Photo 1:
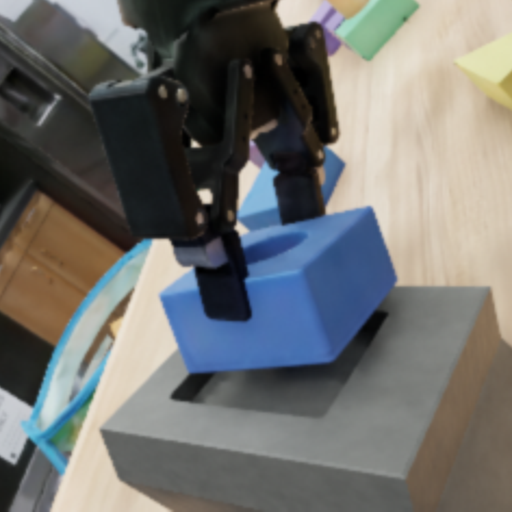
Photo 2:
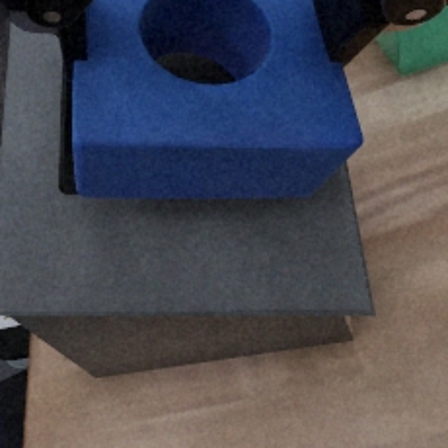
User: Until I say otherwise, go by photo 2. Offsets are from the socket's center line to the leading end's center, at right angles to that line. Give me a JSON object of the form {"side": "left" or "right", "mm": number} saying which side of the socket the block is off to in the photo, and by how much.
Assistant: {"side": "right", "mm": 8.6}
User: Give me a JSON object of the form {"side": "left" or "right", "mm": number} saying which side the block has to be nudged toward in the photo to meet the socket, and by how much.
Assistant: {"side": "left", "mm": 8.6}
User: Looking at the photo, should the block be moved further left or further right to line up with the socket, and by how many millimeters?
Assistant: Further left, 8.6 mm
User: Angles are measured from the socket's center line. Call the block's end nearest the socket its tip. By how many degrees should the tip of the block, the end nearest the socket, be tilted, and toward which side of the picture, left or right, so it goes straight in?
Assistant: 3° to the right
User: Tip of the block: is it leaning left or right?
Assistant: Left.
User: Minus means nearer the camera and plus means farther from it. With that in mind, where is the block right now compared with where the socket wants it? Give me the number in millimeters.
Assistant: -5.2 mm
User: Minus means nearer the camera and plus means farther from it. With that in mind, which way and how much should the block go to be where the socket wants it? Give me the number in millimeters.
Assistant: +5.2 mm
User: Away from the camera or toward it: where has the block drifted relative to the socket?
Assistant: Toward it
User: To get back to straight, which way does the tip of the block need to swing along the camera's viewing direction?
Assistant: Away from the camera
